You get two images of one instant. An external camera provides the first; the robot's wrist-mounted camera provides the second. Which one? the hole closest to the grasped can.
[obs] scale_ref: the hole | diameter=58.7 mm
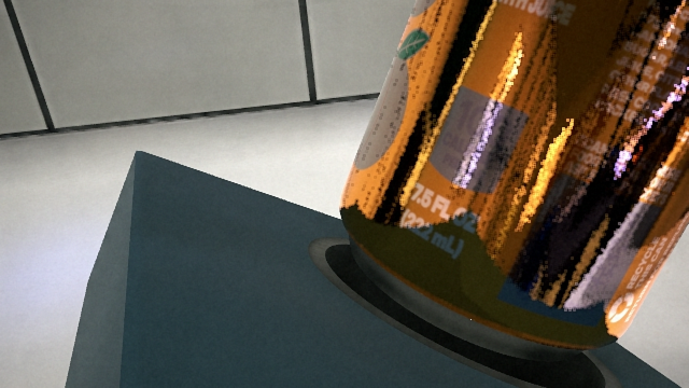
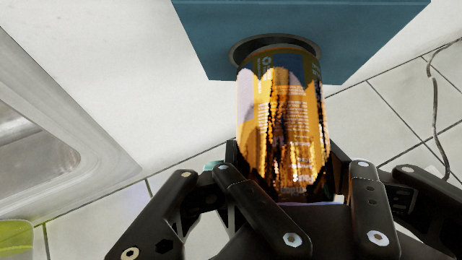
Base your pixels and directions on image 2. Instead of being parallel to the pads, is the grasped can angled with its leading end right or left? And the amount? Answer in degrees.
right, 1°
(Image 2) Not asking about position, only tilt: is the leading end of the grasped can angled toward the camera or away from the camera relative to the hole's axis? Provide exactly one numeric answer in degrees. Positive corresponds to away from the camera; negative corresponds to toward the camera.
+8
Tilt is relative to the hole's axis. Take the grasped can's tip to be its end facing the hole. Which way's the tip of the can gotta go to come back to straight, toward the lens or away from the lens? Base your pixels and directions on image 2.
Toward
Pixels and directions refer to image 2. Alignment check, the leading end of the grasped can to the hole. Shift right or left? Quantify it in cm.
left, 0.24 cm
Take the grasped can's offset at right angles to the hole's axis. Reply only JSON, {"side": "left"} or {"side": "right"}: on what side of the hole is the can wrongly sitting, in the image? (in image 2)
{"side": "right"}
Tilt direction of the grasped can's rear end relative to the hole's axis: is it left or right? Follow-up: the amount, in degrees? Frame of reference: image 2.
right, 5°
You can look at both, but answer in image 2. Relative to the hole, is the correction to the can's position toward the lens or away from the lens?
Away from the lens
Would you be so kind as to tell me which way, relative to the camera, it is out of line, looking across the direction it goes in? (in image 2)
Toward the camera
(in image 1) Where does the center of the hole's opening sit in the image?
[460, 308]
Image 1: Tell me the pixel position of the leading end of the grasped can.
[463, 285]
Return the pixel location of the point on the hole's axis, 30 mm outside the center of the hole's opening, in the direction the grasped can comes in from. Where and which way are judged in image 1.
[524, 170]
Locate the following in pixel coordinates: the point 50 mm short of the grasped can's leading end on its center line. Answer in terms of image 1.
[578, 40]
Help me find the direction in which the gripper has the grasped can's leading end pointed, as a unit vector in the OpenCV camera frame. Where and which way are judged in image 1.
[-0.35, 0.89, 0.29]
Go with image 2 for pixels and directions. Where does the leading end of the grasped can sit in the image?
[276, 64]
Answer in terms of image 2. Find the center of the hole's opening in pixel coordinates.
[273, 58]
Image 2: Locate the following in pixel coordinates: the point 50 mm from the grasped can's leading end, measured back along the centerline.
[280, 131]
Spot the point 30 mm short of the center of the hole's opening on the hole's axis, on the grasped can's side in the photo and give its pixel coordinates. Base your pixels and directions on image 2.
[271, 98]
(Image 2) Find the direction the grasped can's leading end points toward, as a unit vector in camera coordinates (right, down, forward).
[0.00, -0.96, 0.30]
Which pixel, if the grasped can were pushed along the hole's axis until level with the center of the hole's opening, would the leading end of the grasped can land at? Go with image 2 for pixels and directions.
[276, 58]
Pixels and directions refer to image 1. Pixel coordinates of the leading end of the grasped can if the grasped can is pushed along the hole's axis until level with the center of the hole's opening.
[453, 307]
